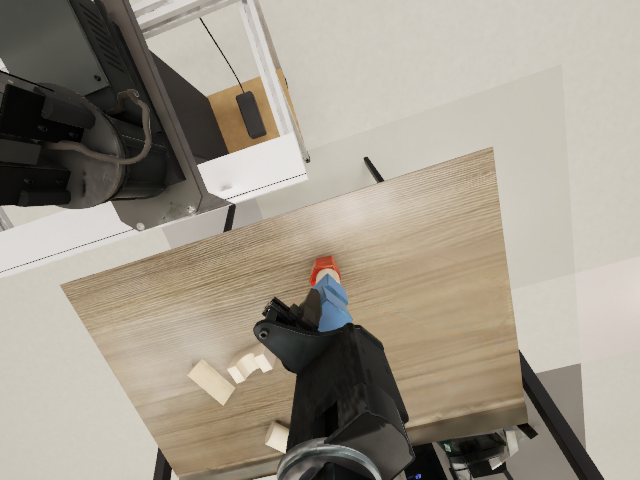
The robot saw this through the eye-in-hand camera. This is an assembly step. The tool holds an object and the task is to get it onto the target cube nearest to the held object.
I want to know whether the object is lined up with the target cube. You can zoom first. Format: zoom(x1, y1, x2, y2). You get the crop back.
zoom(280, 260, 380, 360)
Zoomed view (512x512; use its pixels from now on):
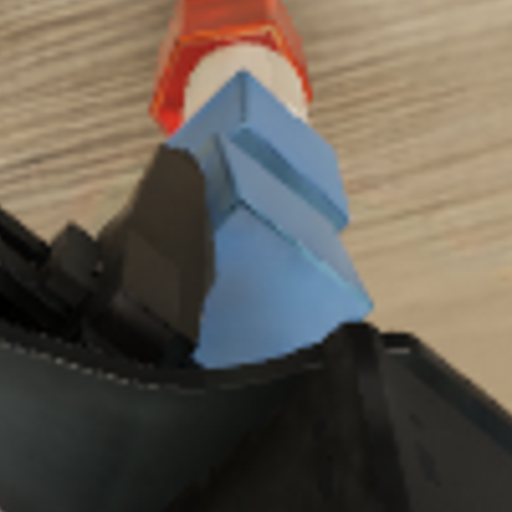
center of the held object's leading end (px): (221, 237)
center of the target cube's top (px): (245, 224)
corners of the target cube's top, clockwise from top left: (136, 227), (245, 122), (355, 221), (246, 322)
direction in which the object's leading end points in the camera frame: [-0.12, -0.16, 0.98]
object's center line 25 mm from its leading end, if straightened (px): (221, 319)
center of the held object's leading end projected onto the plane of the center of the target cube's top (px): (221, 221)
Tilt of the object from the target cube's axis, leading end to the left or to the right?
left
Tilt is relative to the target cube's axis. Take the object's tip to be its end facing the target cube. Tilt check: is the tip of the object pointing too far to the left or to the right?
left
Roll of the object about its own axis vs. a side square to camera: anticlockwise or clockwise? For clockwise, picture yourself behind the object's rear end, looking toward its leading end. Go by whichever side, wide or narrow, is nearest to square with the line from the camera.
anticlockwise
